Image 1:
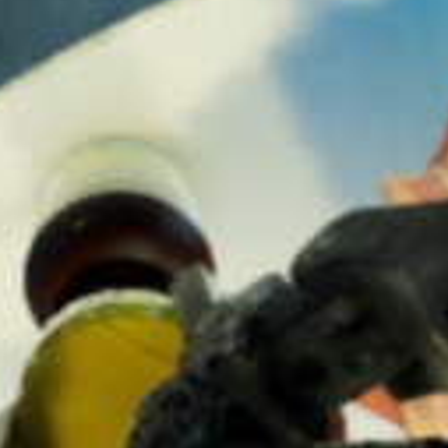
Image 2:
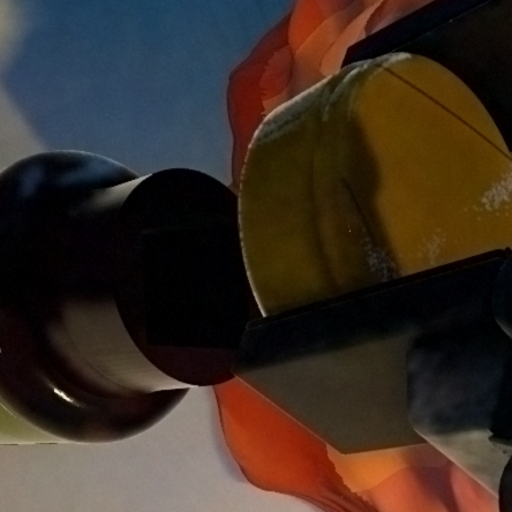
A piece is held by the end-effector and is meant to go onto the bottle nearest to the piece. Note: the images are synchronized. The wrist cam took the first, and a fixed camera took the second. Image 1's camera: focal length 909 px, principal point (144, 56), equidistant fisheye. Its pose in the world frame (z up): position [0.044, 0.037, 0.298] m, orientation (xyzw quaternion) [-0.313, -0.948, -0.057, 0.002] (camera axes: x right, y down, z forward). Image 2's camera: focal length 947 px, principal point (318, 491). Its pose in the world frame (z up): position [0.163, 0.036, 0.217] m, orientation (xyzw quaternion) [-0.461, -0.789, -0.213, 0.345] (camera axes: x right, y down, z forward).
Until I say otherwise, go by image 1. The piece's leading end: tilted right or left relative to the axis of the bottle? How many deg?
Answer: 1° left
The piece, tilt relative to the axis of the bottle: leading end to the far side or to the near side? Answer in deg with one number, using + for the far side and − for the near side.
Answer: 6
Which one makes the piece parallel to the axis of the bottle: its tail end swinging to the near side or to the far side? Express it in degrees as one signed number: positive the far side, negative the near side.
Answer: 6
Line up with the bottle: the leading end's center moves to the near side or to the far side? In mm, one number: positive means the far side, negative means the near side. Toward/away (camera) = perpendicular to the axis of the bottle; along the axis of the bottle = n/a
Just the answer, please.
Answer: 0
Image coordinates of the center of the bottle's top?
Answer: (122, 325)
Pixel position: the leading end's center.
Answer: (126, 385)
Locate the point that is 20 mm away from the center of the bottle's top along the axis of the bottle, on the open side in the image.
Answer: (123, 362)
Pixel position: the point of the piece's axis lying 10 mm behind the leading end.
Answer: (128, 404)
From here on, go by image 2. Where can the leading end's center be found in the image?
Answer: (351, 250)
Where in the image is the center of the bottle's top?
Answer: (198, 279)
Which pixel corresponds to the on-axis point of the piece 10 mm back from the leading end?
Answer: (410, 230)
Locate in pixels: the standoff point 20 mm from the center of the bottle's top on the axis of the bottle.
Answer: (293, 260)
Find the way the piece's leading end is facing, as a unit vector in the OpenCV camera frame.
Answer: [-0.72, 0.08, 0.69]
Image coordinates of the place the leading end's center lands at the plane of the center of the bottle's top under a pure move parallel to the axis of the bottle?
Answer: (201, 280)
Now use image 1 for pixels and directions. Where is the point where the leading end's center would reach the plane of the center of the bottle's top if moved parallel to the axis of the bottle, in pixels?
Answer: (123, 326)
